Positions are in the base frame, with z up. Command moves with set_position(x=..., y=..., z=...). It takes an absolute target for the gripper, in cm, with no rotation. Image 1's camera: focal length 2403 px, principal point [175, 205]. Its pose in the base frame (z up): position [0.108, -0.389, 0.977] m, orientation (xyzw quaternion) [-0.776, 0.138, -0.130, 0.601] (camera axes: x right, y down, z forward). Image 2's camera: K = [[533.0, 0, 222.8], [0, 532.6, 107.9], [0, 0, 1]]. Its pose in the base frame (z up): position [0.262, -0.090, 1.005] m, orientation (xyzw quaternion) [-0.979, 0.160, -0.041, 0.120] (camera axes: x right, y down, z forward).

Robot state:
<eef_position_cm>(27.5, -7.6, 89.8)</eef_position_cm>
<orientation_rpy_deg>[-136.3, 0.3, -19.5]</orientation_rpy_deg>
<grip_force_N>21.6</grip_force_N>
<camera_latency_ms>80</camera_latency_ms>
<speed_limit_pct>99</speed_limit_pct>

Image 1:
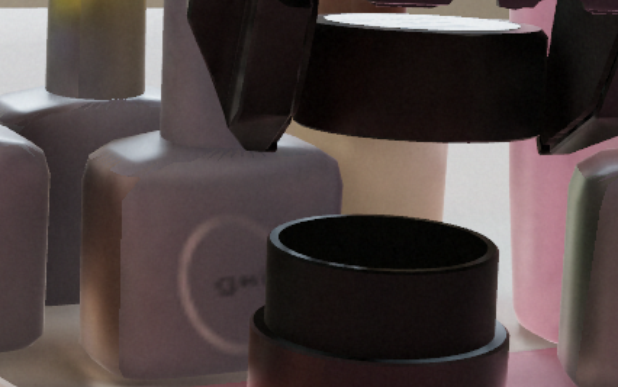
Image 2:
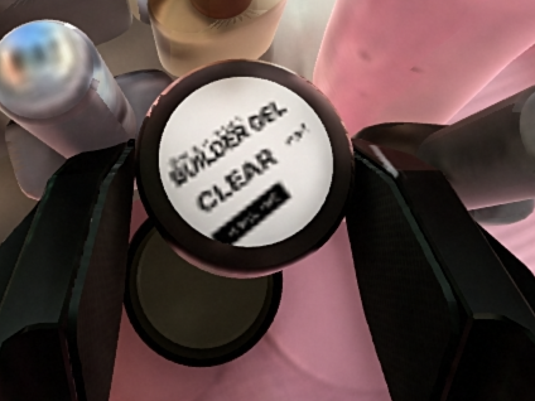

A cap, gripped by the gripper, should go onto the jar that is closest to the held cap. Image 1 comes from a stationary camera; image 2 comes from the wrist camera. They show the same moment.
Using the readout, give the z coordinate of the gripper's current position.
89.8
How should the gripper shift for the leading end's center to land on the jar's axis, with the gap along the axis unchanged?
set_position(x=26.2, y=-9.2, z=89.8)
